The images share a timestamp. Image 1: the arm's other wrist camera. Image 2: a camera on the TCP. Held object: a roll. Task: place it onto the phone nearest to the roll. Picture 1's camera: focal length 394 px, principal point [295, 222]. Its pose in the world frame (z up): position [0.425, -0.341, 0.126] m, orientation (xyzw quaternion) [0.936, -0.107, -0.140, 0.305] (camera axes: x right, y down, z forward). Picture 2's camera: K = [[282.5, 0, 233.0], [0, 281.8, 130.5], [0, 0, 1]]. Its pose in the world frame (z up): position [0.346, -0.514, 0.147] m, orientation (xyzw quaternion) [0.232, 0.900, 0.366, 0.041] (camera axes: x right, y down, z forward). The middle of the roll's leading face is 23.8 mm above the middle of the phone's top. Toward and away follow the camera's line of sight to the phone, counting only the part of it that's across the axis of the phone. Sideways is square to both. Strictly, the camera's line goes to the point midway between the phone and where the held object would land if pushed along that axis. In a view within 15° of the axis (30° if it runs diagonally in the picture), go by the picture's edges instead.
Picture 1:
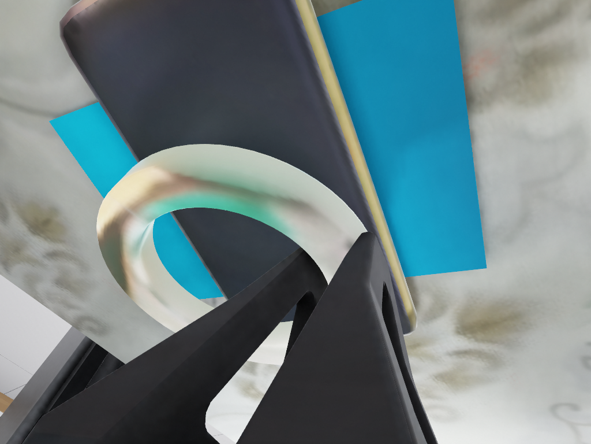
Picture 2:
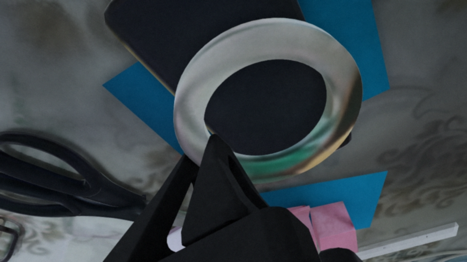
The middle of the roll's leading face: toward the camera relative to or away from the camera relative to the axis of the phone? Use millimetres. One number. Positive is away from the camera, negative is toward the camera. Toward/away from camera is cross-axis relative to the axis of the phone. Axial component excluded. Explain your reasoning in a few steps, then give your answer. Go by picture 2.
Picture 2: leading end at [265, 110], phone at [258, 94]
Picture 1: leading end at [241, 264], phone at [260, 208]
Let g be the gap along the axis, d the offset away from picture 2's camera, and s the offset to the right in picture 2
s ≈ 1.3 mm
In picture 2 it looks 8.9 mm out along the axis: 0.6 g + 0.8 d = 8.9
In picture 1 it looks 20.1 mm out along the axis: 0.63 g - 0.68 d + 0.38 s = 20.1
Solving: g = 23.8 mm, d = -6.8 mm
Final answer: -6.8
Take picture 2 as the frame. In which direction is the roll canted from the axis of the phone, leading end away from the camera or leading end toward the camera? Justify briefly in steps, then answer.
If it were straight, the roll would be seen about 40° from end-on
It's seen about 37° from end-on
Its back end leans 40 - 37 = 3° toward the camera, so its leading end points away from the camera
Final answer: away
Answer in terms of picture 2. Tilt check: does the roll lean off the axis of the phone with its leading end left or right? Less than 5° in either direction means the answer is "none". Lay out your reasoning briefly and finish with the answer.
Leading end at [265, 110]
10 mm back along its center line: [269, 121]
If it were straight, that would be at [269, 122]
The difference has a component of 0.9 px right
At about 2.05 px/mm, that's 0.9 / 2.05 = 0.4 mm
Its back end leans asin(0.4 / 10) = 2° that way, so its leading end points left
Final answer: none
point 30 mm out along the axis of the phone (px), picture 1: [235, 262]
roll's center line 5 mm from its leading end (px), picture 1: [236, 275]
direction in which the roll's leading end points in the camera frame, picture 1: [0.23, -0.65, 0.72]
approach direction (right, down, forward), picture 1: [0.20, -0.60, 0.77]
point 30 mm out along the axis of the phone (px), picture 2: [267, 127]
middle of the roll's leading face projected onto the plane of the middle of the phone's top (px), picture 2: [258, 84]
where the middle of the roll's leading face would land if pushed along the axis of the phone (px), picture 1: [260, 222]
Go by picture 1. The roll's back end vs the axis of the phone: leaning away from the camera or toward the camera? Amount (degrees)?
away, 4°
